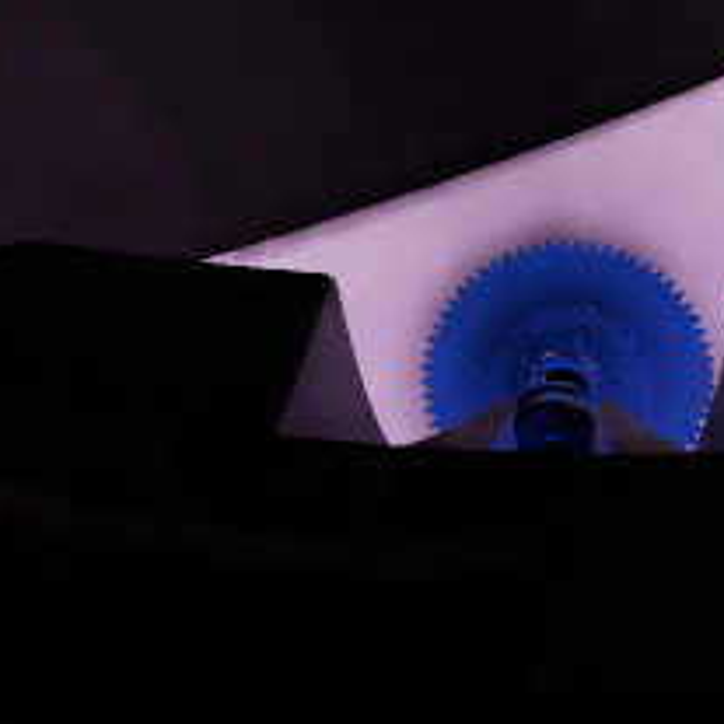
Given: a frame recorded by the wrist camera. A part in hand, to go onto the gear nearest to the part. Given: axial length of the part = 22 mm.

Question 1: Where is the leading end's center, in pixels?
(555, 424)

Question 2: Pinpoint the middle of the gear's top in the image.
(561, 394)

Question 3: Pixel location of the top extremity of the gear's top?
(561, 353)

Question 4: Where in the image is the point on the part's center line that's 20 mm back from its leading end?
(552, 450)

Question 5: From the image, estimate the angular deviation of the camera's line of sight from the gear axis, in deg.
5.3°

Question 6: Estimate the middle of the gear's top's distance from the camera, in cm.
21.1 cm

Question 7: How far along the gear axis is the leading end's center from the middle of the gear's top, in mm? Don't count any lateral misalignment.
Hard to tell when looking along the axis: roughly 14 to 36 mm. A look from the side would help.

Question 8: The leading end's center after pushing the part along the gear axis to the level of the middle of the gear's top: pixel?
(560, 404)

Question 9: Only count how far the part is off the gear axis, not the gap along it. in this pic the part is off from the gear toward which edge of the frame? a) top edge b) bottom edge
b

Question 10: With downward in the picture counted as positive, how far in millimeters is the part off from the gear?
+2 mm

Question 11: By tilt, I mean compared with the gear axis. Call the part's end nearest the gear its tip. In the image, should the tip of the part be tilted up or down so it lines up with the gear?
down

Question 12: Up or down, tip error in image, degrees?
Up 4.2°
